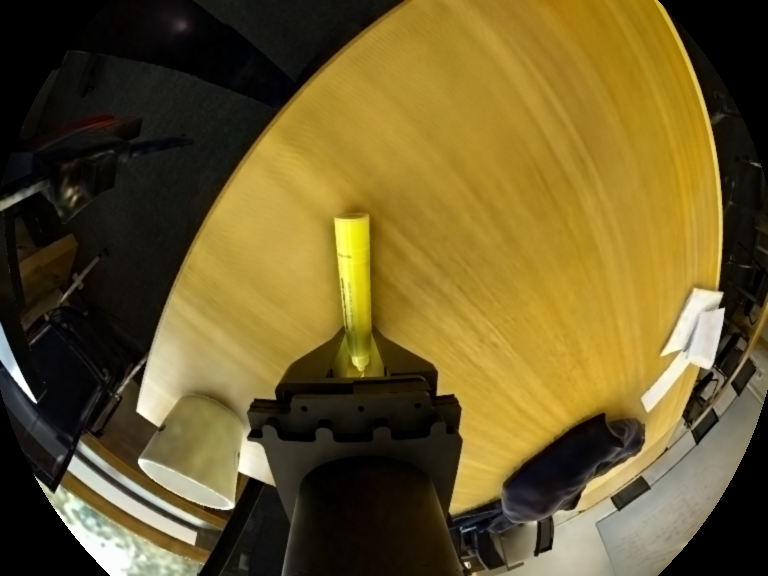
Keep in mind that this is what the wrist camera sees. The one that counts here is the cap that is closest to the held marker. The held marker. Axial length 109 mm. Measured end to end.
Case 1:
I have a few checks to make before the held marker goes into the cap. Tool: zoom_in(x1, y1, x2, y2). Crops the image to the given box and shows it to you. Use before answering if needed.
zoom_in(310, 320, 410, 420)
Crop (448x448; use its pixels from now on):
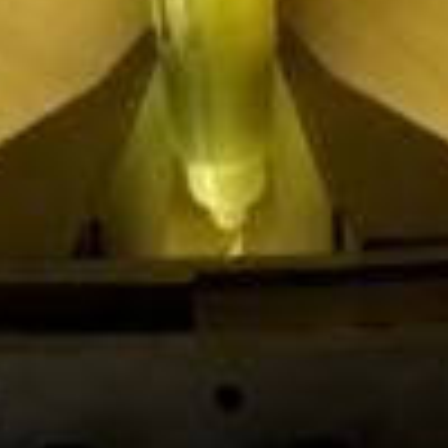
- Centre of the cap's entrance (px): (191, 233)
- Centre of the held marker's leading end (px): (230, 226)
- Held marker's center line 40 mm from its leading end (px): (214, 22)
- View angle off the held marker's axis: 46 degrees
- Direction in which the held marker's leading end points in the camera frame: [0.01, 0.89, 0.45]
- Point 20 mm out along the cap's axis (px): (179, 139)
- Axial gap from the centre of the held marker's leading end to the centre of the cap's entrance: 0.7 mm
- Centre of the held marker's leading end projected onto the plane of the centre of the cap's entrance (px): (230, 229)
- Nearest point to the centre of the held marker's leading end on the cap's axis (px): (190, 230)
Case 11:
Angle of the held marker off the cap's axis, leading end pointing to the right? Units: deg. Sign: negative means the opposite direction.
0
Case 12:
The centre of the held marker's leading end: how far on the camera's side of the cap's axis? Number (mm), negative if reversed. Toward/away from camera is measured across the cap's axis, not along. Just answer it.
0.0
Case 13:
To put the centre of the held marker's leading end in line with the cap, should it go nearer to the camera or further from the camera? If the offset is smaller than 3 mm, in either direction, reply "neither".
neither
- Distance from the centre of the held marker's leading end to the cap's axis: 6.4 mm
